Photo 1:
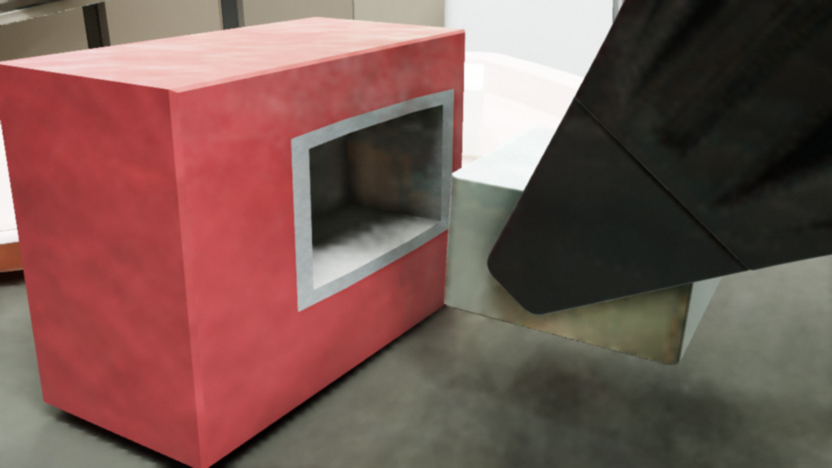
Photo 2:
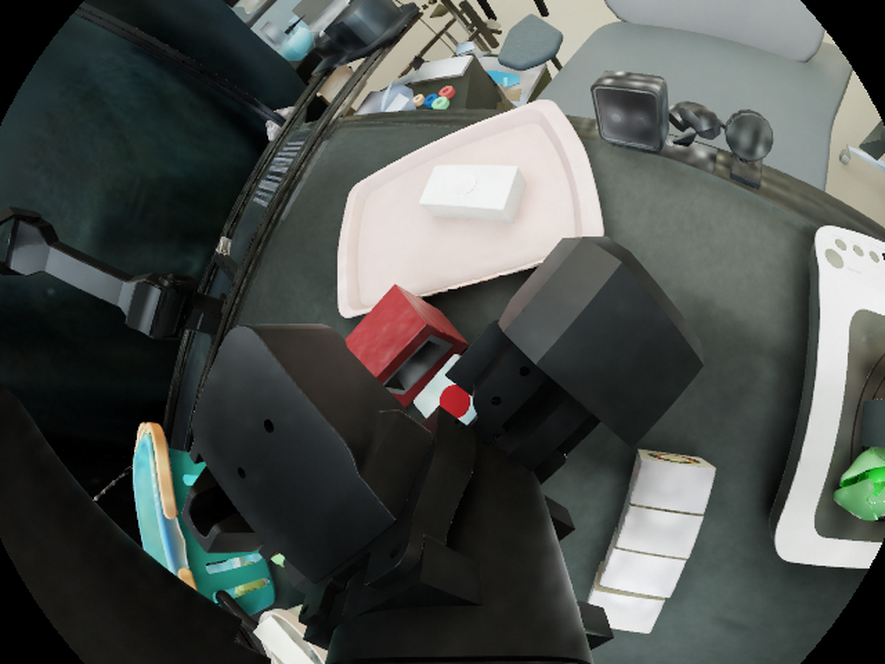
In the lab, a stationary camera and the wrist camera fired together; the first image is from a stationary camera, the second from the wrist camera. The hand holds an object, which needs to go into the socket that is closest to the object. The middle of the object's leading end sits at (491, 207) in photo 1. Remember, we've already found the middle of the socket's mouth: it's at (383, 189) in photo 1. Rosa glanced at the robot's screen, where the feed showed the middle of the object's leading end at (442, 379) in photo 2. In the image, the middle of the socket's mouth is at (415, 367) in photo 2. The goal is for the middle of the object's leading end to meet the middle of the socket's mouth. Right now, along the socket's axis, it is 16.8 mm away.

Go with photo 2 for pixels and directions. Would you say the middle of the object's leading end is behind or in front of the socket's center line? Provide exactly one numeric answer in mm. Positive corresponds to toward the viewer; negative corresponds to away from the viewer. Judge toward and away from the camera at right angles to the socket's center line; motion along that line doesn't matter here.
0.5
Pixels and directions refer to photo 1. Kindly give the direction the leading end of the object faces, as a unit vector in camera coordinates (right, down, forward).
[-0.89, -0.20, 0.41]
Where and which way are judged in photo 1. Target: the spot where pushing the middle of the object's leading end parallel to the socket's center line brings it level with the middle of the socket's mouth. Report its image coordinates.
(408, 191)
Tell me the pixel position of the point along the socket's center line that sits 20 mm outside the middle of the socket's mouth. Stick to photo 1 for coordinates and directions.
(486, 210)
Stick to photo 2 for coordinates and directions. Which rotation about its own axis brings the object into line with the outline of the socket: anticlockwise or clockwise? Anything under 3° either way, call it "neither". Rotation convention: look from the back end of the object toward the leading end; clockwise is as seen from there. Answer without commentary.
neither
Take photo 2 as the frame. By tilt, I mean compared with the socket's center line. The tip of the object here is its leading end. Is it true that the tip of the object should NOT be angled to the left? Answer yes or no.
yes
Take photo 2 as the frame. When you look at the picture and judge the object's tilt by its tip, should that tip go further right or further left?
The tip should go further right.
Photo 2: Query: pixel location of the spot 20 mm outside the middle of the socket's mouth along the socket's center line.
(433, 392)
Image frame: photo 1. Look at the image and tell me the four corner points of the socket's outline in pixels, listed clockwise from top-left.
(308, 146), (443, 102), (440, 223), (313, 292)
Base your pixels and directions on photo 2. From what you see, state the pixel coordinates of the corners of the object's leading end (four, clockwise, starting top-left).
(455, 352), (470, 357), (430, 402), (412, 401)
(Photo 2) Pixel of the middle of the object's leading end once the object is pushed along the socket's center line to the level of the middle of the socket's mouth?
(427, 358)
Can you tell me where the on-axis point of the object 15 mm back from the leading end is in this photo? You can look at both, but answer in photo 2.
(458, 397)
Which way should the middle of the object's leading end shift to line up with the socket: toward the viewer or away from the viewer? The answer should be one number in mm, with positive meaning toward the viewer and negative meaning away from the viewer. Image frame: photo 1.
8.4
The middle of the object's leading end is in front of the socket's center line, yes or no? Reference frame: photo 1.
No
